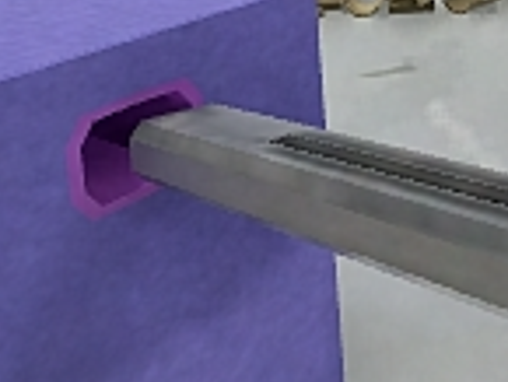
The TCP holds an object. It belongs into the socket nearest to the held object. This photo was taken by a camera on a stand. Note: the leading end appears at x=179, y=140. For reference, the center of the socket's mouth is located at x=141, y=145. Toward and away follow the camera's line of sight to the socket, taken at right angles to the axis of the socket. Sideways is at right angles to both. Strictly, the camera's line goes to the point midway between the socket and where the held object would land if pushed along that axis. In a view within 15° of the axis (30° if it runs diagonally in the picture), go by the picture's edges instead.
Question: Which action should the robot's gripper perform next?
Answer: Swing the object's back end 6° away from the camera, pivoting on its leading end. Twist it 5° counterclockwise, as seen from its back end. Shift the object 1.4 mm down in the image. Then slide it straight in.
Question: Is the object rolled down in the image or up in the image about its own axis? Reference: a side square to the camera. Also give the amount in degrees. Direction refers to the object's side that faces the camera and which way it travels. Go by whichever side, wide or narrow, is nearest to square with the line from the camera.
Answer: Down, 26°
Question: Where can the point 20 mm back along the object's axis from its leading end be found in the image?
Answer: x=349, y=192
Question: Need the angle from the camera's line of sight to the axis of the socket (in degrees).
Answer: 41°
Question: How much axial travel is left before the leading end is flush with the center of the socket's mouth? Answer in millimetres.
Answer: 5.5 mm
